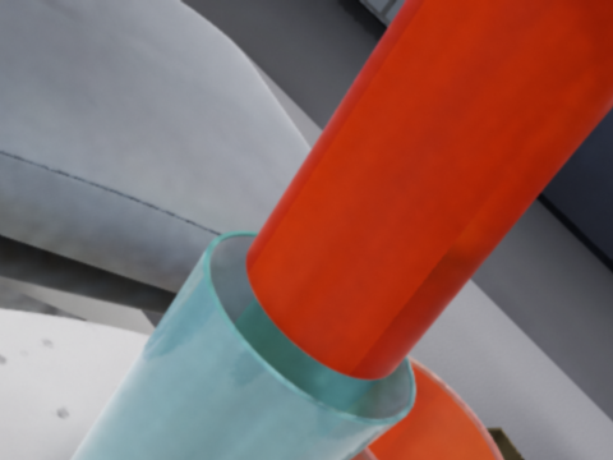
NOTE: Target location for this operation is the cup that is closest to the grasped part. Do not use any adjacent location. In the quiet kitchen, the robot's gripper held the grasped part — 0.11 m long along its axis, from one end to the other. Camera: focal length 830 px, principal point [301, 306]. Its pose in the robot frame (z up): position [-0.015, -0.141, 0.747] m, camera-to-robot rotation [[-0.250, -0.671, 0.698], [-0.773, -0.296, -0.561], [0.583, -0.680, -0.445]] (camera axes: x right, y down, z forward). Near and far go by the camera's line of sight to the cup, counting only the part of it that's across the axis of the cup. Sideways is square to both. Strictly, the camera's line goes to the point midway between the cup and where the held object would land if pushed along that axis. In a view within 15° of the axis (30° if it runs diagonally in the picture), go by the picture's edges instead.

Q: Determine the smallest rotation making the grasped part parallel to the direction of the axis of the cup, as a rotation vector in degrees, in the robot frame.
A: [0, 1, 0]
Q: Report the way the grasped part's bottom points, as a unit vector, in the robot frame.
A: [0.01, 0.00, -1.00]
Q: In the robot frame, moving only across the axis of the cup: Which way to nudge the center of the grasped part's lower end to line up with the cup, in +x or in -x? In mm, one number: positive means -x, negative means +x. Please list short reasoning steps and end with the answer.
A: Move right ≈ 0.7 mm, along [-0.65, -0.76, 0.00]
Move away from the camera ≈ 1.7 mm, along [0.76, -0.65, 0.00]
x: 0.7 × -0.65 + 1.7 × 0.76 = 0.8 mm
So: -0.8
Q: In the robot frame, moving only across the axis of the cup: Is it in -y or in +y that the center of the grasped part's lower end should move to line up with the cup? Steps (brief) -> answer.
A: Move right ≈ 0.7 mm, along [-0.65, -0.76, 0.00]
Move away from the camera ≈ 1.7 mm, along [0.76, -0.65, 0.00]
y: 0.7 × -0.76 + 1.7 × -0.65 = -1.6 mm
So: -y
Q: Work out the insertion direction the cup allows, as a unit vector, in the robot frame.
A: [0.00, 0.00, -1.00]
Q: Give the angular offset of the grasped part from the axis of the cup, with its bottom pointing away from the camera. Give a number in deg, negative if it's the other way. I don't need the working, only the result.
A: 1
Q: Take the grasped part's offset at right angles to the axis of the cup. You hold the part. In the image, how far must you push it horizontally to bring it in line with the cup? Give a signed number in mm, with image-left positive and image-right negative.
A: -0.7 mm
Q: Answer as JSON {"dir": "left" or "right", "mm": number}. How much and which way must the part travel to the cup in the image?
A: {"dir": "right", "mm": 0.7}
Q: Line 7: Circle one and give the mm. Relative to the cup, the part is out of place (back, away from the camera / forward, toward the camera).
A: Forward, toward the camera, 1.7 mm
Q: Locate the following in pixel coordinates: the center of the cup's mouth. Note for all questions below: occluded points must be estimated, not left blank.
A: [315, 320]
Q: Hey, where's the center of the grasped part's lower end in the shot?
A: [320, 309]
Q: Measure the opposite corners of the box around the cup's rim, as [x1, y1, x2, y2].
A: [209, 234, 411, 419]
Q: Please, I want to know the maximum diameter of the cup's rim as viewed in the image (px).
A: 248
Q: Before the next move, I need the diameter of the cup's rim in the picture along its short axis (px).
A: 114
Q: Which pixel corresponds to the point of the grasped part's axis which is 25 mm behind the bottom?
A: [410, 208]
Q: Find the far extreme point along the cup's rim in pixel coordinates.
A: [348, 283]
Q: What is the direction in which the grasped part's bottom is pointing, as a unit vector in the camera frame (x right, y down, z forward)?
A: [-0.58, 0.67, 0.46]
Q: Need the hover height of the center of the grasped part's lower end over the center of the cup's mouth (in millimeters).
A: 3.2
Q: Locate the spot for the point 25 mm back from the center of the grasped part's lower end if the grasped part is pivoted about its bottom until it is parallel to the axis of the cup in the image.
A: [409, 207]
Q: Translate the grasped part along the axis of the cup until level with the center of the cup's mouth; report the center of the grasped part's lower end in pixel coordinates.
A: [310, 321]
